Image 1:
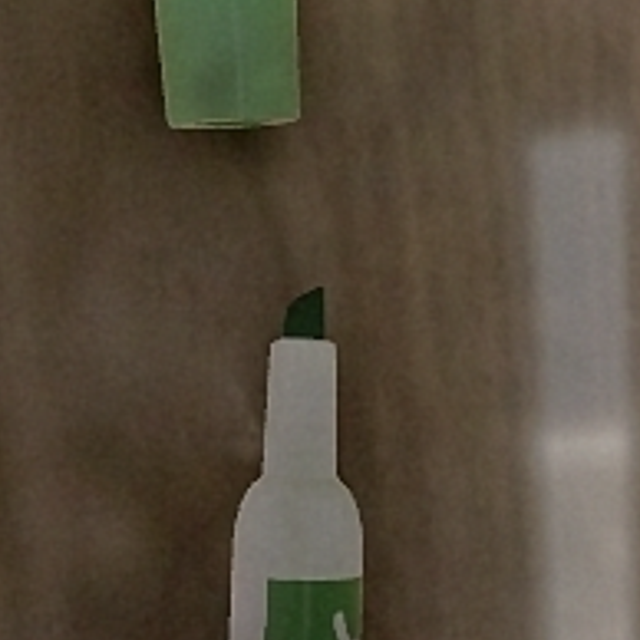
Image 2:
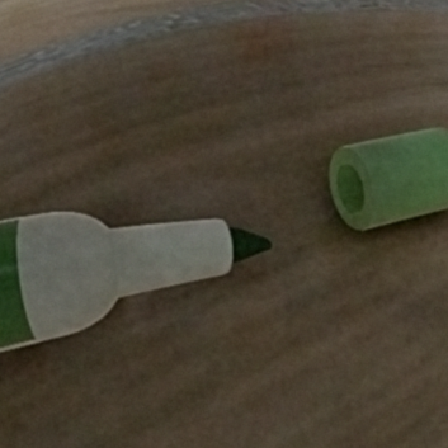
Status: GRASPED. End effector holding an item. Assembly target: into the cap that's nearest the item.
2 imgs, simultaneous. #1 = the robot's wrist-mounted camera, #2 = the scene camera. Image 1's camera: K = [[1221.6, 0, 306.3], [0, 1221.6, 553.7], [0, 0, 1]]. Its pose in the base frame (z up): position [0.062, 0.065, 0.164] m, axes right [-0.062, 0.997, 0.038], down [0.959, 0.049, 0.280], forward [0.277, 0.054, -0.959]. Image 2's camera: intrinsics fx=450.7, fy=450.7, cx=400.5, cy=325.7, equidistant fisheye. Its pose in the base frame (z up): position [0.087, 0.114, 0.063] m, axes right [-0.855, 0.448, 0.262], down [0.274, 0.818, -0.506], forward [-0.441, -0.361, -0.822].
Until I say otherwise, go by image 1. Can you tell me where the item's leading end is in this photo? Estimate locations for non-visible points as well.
x=311, y=287
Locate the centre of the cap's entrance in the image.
x=233, y=123
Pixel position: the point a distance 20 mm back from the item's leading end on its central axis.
x=307, y=451
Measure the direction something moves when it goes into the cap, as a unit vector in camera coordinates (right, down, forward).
[-0.05, -0.96, -0.28]
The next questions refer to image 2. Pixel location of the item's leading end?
x=269, y=242
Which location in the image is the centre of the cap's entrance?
x=350, y=189
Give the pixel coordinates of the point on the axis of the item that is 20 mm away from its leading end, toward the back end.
x=135, y=262
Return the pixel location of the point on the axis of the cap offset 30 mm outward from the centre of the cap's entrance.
x=187, y=237
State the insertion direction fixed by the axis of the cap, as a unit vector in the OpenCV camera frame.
[0.80, -0.36, 0.48]
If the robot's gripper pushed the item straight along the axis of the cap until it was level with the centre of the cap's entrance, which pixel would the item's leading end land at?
x=376, y=209
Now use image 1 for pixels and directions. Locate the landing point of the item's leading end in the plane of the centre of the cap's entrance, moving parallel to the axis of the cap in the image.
x=303, y=118
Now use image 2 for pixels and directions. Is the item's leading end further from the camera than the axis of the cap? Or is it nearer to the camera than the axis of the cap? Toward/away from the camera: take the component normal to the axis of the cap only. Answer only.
Nearer
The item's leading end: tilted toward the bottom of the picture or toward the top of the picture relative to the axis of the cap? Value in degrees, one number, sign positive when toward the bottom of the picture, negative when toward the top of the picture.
10.5
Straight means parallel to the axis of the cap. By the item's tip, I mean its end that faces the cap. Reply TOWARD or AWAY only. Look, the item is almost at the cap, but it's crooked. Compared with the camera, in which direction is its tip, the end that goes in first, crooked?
AWAY
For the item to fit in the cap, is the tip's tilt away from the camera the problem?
Yes
